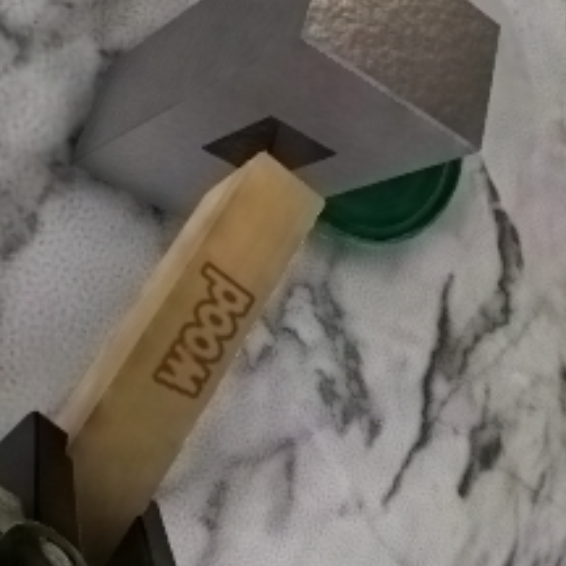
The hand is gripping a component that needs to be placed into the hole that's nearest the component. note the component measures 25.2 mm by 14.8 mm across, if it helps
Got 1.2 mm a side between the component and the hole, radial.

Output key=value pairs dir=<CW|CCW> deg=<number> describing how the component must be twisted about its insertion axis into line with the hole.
dir=CW deg=9

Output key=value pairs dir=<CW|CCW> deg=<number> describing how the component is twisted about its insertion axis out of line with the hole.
dir=CCW deg=9

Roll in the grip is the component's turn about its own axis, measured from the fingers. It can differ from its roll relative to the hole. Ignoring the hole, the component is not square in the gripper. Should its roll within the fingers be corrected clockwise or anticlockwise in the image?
Clockwise

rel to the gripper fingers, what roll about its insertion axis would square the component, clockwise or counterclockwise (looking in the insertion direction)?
clockwise

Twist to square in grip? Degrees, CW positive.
+10°

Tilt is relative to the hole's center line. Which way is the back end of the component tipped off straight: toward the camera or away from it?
The back end is tipped toward the camera.

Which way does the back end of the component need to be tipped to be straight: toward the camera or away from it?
The back end needs to be tipped away from the camera.

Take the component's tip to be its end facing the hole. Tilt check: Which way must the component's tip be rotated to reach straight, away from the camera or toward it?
The tip must be rotated 9° toward the camera.

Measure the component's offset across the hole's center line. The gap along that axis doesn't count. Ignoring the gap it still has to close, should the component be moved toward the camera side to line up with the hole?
No

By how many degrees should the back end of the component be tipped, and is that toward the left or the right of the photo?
14°, toward the right.

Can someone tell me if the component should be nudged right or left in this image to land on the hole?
It should be nudged left.

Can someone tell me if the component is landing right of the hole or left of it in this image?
It's landing right of it.
